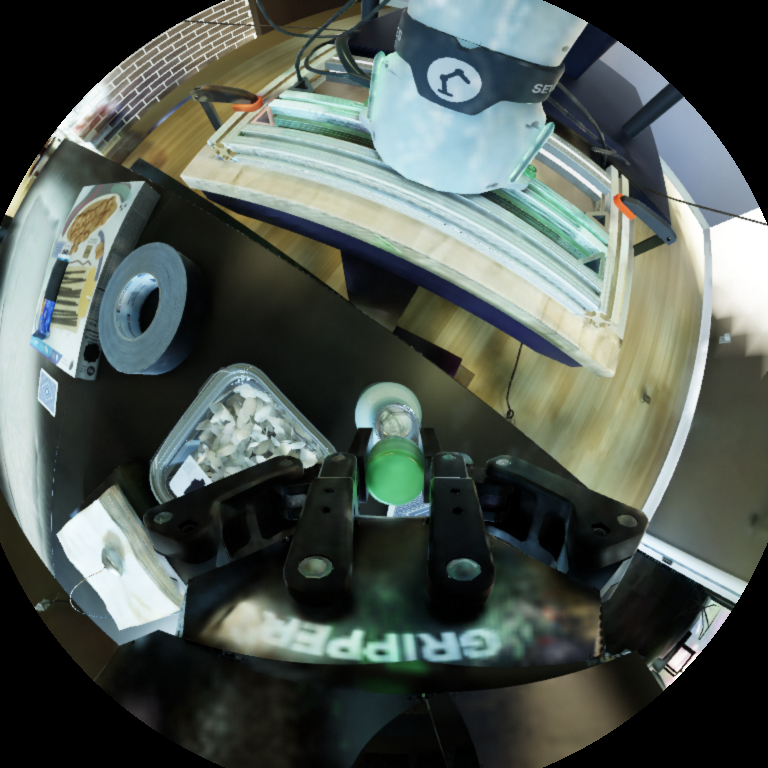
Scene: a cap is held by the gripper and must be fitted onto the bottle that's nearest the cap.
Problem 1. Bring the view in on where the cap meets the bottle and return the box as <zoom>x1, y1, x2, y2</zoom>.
<zoom>290, 380, 450, 540</zoom>
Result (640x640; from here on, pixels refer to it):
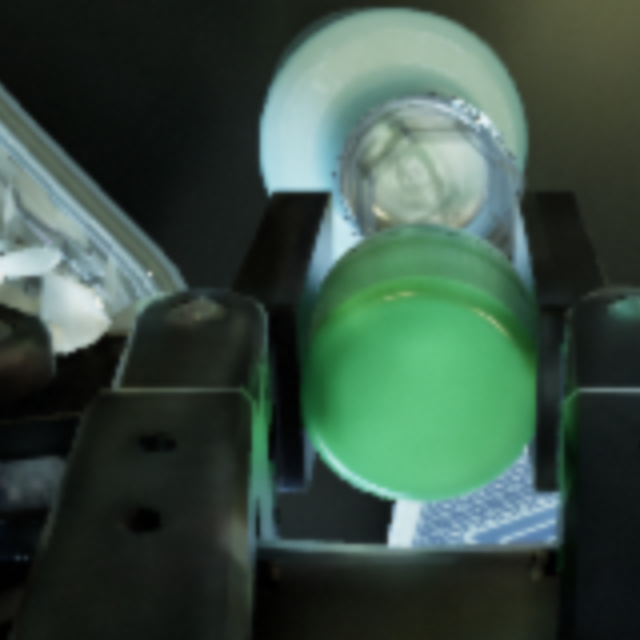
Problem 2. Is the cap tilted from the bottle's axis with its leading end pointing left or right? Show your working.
Leading end at (422, 329)
20 mm back along its center line: (420, 398)
If it were straight, that would be at (445, 384)
The difference has a component of 24.8 px left
At about 10.2 px/mm, that's 24.8 / 10.2 = 2.4 mm
Its back end leans asin(2.4 / 20) = 7° that way, so its leading end points right
Final answer: right
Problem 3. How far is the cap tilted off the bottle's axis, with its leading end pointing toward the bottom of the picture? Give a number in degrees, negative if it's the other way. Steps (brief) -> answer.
Leading end at (422, 329)
20 mm back along its center line: (420, 398)
If it were straight, that would be at (445, 384)
The difference has a component of 13.4 px toward the bottom of the picture
At about 9.52 px/mm, that's 13.4 / 9.52 = 1.4 mm
Its back end leans asin(1.4 / 20) = 4° that way, so its leading end points toward the top of the picture
Final answer: -4
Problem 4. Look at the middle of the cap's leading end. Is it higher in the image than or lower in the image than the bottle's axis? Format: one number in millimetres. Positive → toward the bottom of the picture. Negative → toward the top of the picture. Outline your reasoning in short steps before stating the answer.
Leading end at (422, 329), bottle at (444, 211)
Gap along the axis ≈ 7.4 mm
Pushed straight on, it lands at (415, 312)
Its miss has a component of 100.5 px toward the bottom of the picture
Scale that way ≈ 8.09 px/mm
Offset = 100.5 / 8.09 = 12.4 mm
Final answer: 12.4
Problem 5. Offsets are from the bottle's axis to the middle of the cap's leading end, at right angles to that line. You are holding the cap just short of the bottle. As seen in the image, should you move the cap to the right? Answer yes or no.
Yes
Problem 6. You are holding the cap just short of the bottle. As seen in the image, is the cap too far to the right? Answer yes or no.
No
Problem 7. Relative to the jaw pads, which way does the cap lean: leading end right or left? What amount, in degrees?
0 deg
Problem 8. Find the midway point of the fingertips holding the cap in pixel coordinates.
(424, 268)
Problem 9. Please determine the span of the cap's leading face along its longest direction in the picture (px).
224
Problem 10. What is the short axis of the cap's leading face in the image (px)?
207
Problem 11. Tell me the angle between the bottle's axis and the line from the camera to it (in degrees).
13
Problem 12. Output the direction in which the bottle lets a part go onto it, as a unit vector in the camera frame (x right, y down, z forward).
[-0.07, -0.01, 1.00]
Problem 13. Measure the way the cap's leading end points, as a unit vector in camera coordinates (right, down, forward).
[0.05, -0.08, 1.00]
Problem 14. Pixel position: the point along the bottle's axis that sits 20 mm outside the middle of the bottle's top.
(470, 245)
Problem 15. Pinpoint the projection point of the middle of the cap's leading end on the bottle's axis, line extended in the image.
(453, 222)
